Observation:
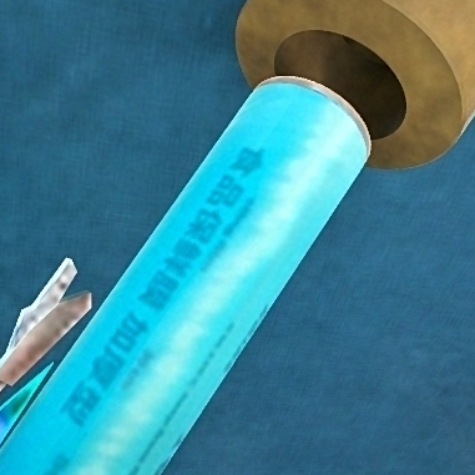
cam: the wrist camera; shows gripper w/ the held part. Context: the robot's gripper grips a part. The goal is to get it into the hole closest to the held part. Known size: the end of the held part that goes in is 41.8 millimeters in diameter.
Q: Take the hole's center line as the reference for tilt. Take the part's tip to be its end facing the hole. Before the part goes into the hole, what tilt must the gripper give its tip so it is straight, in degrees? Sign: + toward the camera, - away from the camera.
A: +4°
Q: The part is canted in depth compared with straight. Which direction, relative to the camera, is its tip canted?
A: Away from the camera
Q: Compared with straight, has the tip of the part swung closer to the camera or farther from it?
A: farther
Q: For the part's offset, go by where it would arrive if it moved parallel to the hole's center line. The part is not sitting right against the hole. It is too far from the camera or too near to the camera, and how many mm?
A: Too far from the camera, by 3 mm.
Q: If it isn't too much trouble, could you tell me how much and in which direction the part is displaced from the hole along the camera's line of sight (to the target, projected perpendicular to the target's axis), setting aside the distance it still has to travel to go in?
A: 3 mm away from the camera
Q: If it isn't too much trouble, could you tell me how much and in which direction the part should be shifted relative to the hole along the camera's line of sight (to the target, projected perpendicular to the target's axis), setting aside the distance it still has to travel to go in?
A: 3 mm toward the camera
